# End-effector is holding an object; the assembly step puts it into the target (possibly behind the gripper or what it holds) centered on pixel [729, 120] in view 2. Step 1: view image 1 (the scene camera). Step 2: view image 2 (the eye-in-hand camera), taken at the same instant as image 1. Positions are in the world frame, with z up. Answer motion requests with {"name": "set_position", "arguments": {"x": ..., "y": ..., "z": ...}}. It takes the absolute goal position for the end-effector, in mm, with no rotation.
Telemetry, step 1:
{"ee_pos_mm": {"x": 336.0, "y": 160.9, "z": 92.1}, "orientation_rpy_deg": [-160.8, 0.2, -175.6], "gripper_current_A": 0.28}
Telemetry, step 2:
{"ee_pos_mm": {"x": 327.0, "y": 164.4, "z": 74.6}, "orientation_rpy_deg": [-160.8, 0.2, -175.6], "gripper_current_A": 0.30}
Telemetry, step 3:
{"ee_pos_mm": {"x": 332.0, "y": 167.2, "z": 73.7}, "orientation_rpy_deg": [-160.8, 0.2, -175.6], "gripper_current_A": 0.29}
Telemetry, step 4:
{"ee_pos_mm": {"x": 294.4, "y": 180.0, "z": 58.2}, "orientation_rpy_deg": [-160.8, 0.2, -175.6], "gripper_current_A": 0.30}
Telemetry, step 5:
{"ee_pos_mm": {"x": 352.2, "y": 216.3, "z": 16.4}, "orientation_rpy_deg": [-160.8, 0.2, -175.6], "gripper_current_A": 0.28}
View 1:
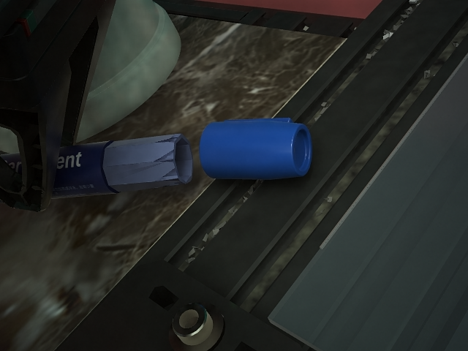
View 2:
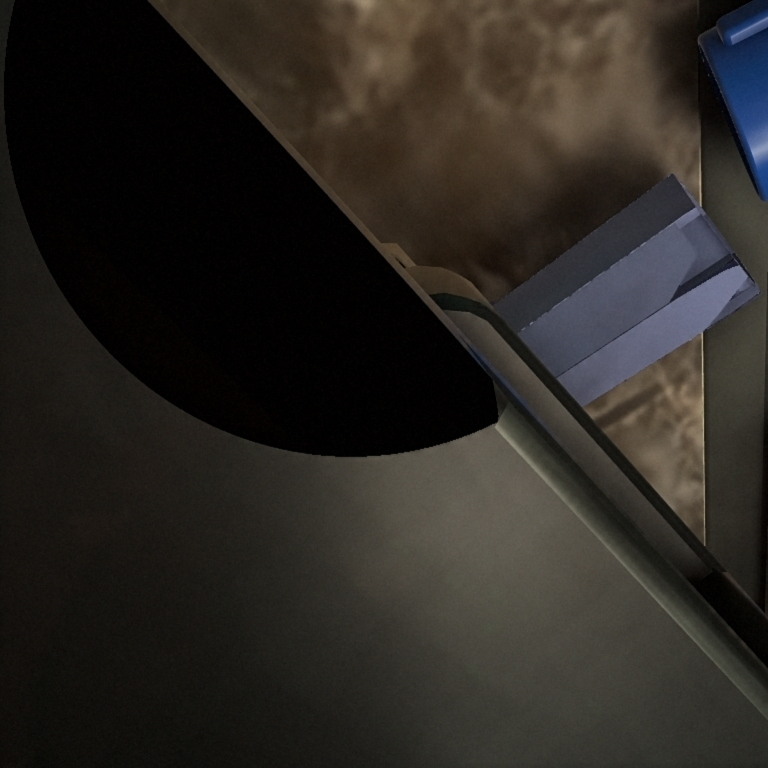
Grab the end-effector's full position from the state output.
{"x": 352.2, "y": 216.3, "z": 16.4}

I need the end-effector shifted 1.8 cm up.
{"name": "set_position", "arguments": {"x": 352.2, "y": 216.3, "z": 34.4}}

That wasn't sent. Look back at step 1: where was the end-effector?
{"x": 336.0, "y": 160.9, "z": 92.1}
